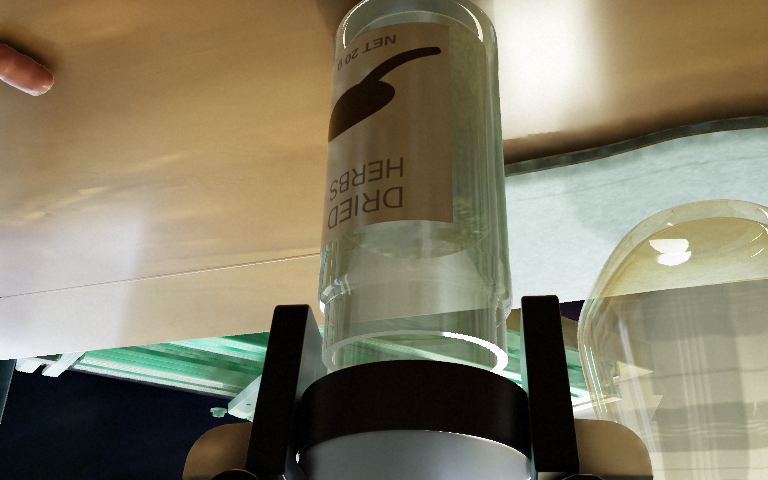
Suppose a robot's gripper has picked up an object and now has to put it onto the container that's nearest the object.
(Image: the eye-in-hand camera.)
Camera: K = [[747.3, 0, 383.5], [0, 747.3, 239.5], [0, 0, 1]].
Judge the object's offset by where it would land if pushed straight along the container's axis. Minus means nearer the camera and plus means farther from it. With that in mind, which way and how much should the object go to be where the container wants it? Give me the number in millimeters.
+7 mm

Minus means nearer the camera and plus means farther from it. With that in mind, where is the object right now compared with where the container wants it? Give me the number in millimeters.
-7 mm

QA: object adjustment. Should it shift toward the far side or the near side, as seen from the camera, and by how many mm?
Far side, 7 mm

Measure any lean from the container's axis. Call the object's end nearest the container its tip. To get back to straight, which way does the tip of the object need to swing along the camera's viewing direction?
Toward the camera

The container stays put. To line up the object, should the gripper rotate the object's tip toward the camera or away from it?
Rotate the tip 8° toward the camera.
